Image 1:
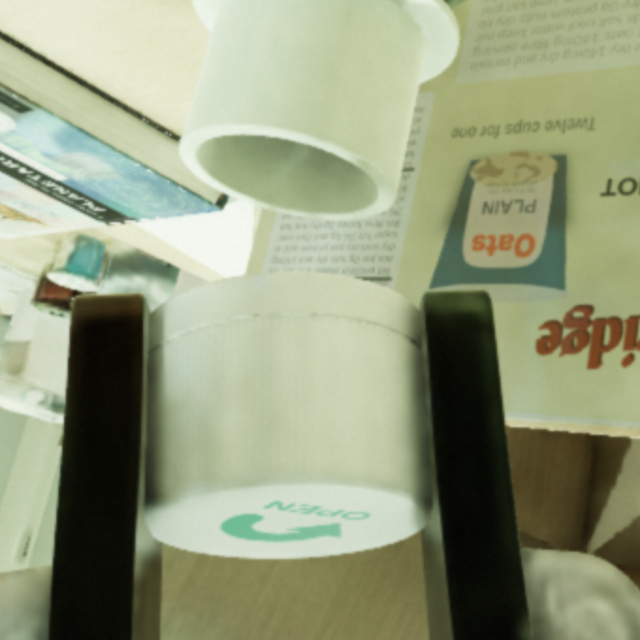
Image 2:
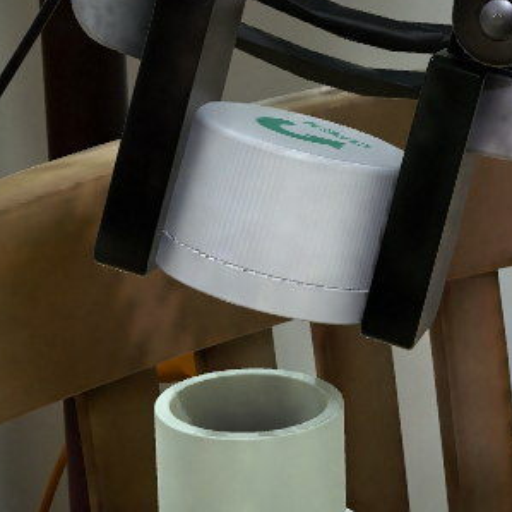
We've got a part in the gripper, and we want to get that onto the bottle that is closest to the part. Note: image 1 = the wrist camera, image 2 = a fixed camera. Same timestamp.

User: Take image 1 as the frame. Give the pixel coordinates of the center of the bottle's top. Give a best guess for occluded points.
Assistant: (286,177)
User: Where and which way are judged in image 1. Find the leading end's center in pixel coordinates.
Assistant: (284,333)
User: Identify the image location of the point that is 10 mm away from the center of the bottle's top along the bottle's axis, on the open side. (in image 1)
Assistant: (266,259)
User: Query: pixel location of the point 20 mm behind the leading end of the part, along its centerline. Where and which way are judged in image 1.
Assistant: (288,518)
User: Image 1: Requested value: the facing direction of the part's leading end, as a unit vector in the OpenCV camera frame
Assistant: [-0.03, -0.85, 0.52]
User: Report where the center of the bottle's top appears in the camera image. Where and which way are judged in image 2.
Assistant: (249,401)
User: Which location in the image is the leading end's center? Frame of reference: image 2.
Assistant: (267,285)
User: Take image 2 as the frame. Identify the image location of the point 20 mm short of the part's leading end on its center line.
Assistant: (305,138)
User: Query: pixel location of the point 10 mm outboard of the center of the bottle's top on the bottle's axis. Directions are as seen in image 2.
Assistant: (246,330)
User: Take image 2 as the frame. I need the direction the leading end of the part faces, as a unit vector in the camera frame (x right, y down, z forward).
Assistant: [-0.25, 0.95, 0.19]
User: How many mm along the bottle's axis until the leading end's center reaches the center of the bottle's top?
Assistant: 17.2 mm
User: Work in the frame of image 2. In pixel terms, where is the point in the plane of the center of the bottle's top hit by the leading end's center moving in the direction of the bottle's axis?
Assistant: (271,409)
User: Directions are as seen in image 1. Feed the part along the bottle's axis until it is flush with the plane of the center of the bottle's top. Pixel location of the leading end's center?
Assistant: (317,190)
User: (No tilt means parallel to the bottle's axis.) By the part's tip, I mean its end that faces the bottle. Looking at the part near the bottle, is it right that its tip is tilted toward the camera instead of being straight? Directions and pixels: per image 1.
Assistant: No
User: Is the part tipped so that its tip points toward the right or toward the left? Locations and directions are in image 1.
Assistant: Its tip points toward the left.
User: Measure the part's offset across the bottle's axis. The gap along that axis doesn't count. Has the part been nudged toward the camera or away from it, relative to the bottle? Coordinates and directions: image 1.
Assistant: Away from it
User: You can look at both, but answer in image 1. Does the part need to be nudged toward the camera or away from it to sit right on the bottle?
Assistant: Toward it
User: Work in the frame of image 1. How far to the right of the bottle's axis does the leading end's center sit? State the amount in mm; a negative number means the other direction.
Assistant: 3.8
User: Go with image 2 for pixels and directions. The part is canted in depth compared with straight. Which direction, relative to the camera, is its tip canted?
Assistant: Toward the camera
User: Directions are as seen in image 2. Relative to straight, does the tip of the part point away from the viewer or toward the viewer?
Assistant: toward
